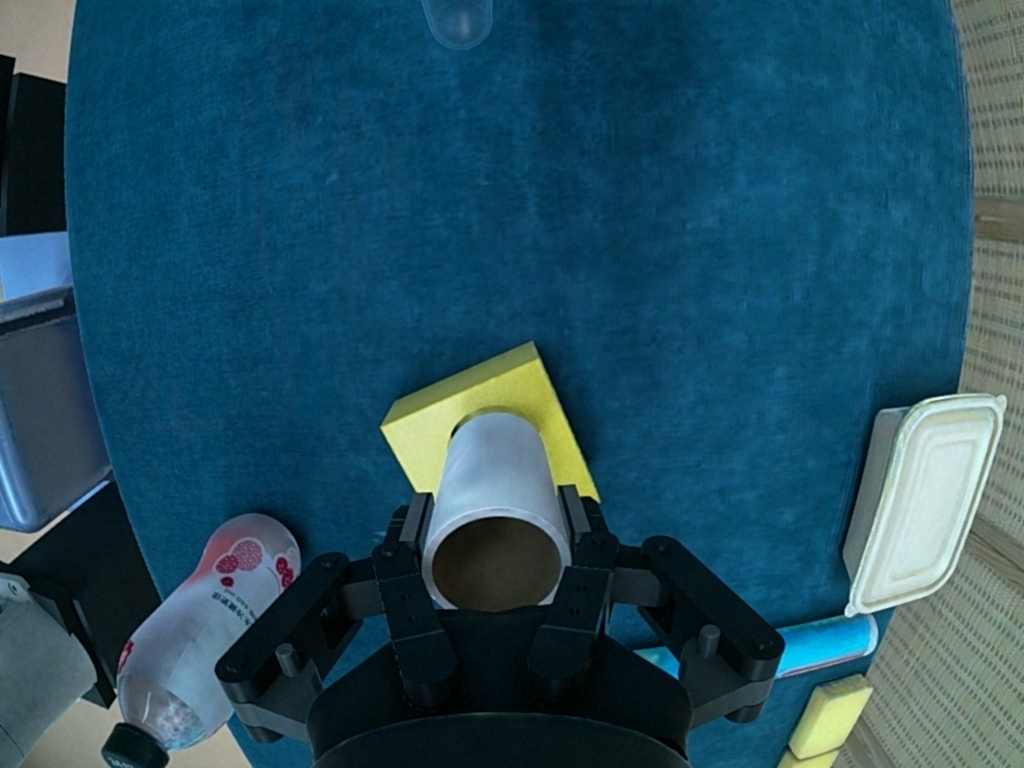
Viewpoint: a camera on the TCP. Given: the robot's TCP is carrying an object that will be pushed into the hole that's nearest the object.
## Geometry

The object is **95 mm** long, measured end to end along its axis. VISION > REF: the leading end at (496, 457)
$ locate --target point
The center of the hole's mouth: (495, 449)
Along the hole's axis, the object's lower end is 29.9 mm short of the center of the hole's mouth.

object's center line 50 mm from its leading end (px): (496, 505)
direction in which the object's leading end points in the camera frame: [-0.03, -0.24, 0.97]
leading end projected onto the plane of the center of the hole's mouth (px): (496, 434)
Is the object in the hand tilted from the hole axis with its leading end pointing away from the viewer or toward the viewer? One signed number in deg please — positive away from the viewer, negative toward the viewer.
2
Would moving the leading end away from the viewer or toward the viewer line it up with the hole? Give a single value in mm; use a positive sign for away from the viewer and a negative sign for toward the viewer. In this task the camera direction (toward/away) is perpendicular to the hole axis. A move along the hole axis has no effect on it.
8.6
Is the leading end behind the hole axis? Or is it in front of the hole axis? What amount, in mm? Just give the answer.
in front, 8.6 mm
